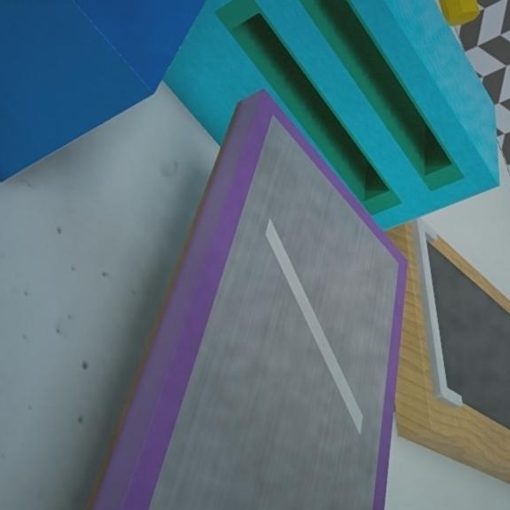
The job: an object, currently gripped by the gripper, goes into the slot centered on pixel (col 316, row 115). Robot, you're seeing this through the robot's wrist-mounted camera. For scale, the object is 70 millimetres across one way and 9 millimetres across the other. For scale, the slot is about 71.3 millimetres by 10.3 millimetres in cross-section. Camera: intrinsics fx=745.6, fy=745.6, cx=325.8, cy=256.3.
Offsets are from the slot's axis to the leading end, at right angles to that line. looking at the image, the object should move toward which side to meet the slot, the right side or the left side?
the left side

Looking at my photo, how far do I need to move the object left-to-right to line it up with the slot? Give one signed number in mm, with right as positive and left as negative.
-8.2 mm

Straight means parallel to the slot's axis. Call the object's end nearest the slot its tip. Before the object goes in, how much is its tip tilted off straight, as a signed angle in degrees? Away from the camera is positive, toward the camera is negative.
-3°
